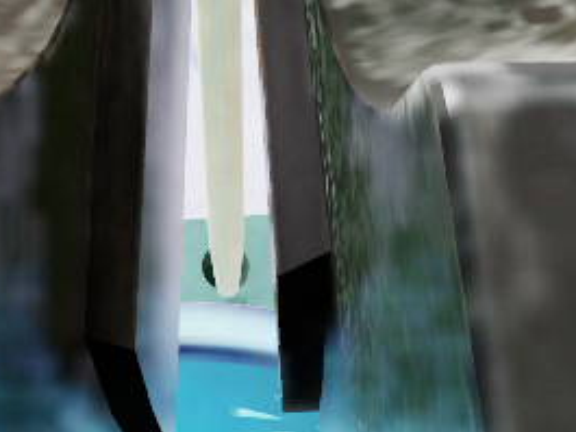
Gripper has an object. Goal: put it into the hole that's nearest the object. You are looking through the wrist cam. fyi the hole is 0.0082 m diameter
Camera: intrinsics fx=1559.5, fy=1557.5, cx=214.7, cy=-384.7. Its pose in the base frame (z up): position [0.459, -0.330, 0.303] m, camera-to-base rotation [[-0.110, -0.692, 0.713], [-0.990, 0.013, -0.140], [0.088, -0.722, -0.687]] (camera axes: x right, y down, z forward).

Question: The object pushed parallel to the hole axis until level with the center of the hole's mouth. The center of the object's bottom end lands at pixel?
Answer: x=226, y=293
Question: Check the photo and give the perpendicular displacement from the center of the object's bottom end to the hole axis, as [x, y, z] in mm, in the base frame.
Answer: [4.5, -0.3, 0.0]
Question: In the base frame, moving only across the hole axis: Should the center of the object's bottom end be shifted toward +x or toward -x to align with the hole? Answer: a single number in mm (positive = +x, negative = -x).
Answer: 4.5
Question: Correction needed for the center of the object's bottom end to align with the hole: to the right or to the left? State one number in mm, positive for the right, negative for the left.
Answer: -1.1
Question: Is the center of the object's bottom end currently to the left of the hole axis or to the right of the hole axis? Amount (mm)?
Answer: 1.1 mm right
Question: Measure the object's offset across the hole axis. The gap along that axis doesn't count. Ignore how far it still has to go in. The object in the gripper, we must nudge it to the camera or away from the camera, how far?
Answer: Away from the camera, 4.4 mm.
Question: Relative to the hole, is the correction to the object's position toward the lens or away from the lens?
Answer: Away from the lens
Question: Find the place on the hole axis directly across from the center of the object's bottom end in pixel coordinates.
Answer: x=226, y=261
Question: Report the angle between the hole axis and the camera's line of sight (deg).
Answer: 24
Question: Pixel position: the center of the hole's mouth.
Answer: x=225, y=266
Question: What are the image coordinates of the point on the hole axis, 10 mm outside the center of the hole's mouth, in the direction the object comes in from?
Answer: x=231, y=240
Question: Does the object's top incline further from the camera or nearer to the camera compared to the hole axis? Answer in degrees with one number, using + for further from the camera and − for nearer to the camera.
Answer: -5
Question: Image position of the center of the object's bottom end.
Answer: x=227, y=288
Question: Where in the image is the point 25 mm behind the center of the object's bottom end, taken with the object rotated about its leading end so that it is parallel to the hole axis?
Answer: x=242, y=220
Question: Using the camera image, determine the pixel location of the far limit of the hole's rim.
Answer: x=230, y=243
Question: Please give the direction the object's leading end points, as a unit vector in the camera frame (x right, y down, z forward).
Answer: [0.02, 0.67, 0.74]
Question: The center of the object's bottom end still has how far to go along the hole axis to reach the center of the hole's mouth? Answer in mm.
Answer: 2.1 mm
